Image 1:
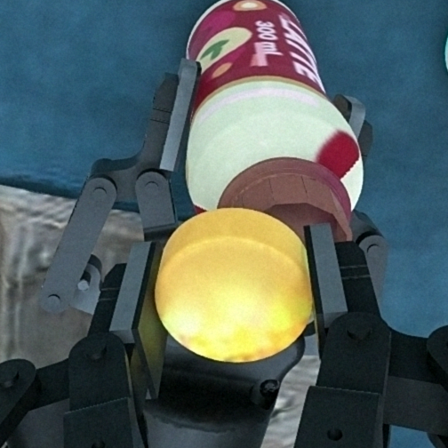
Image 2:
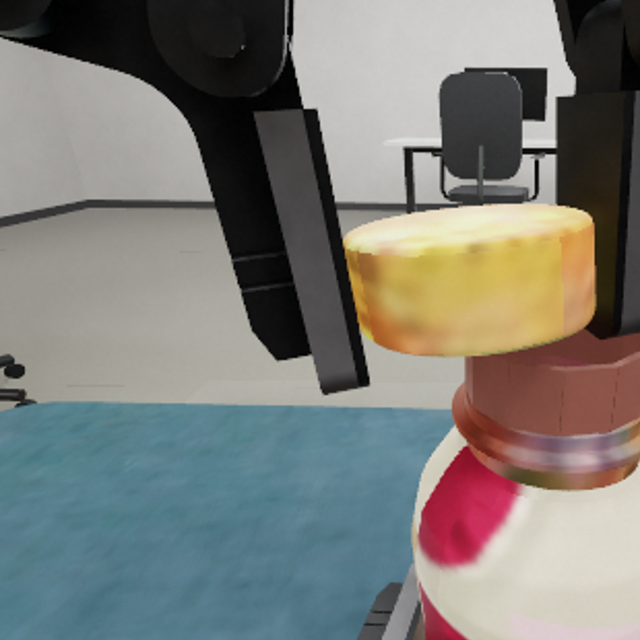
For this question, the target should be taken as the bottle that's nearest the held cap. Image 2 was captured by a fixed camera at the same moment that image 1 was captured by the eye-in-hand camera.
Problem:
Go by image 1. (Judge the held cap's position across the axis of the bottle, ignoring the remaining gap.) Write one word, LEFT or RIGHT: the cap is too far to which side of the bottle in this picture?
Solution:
LEFT
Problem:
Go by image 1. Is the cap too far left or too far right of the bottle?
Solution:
left
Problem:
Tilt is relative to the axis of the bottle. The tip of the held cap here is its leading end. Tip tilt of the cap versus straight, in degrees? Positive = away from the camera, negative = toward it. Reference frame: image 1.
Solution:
+2°
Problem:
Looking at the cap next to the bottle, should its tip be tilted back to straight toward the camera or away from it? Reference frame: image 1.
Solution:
Its tip should be tilted back toward the camera.
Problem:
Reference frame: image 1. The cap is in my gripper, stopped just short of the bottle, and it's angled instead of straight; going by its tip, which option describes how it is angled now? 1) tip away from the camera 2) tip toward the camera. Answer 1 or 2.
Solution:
1
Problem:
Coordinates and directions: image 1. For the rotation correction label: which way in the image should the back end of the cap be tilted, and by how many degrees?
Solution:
Right, 4°
